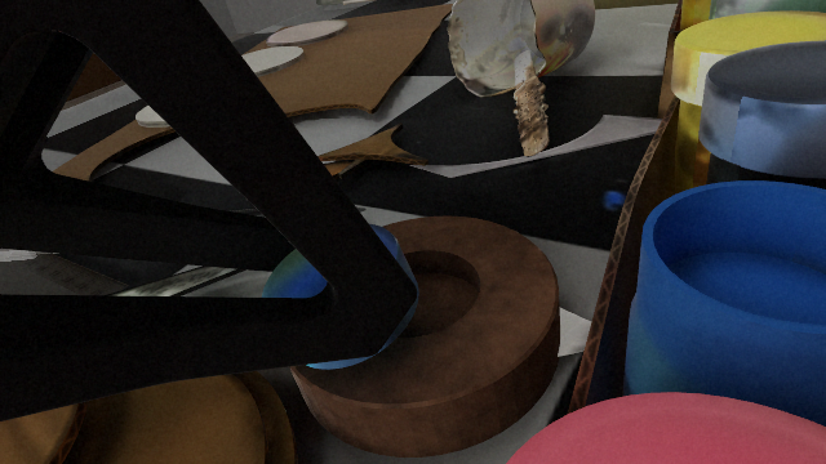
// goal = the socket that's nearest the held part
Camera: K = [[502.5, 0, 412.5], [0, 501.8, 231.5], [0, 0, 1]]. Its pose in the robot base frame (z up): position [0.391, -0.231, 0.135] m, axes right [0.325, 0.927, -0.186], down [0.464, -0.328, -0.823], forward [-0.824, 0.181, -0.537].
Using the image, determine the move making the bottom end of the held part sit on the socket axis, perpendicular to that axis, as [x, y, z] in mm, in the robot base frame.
[-5.3, 14.4, 0.0]
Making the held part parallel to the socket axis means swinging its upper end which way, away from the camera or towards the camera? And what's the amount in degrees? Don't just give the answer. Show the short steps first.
If it were straight, the held part would be seen about 51° from end-on
It's seen about 51° from end-on
Its upper end leans 51 - 51 = 0°
Answer: 0°
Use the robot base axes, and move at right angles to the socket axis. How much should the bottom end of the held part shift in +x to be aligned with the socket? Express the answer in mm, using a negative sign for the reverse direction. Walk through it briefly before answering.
Move right ≈ 13.7 mm, along [0.11, 0.99, 0.00]
Move away from the camera ≈ 6.8 mm, along [-0.99, 0.11, 0.00]
x: 13.7 × 0.11 + 6.8 × -0.99 = -5.2 mm
Answer: -5.2
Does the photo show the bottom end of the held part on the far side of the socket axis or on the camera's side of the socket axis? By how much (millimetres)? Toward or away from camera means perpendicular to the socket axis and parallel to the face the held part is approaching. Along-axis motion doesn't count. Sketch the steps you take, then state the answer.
Lower end at [353, 311], socket at [414, 289]
Gap along the axis ≈ 4.6 mm
Pushed straight in, it lands at [358, 327]
Its miss has a component of 20.5 px towards the camera
Scale that way ≈ 3.01 px/mm
Offset = 20.5 / 3.01 = 6.8 mm
Answer: camera's side, 6.8 mm
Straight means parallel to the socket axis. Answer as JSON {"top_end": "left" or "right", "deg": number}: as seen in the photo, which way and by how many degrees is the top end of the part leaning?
{"top_end": "left", "deg": 9}
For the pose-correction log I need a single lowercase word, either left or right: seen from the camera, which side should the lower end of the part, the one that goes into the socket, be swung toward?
left
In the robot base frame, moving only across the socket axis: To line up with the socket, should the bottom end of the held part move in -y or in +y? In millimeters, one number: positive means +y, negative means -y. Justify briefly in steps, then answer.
Move right ≈ 13.7 mm, along [0.11, 0.99, 0.00]
Move away from the camera ≈ 6.8 mm, along [-0.99, 0.11, 0.00]
y: 13.7 × 0.99 + 6.8 × 0.11 = 14.3 mm
Answer: 14.3
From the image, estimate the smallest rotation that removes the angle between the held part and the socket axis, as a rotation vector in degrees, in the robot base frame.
[-9, 0, 0]
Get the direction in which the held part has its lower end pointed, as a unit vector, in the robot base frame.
[0.00, 0.16, -0.99]
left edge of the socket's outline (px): [350, 308]
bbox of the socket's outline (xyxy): [350, 250, 480, 338]
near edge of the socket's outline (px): [431, 333]
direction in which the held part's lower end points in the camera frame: [0.34, 0.76, 0.56]
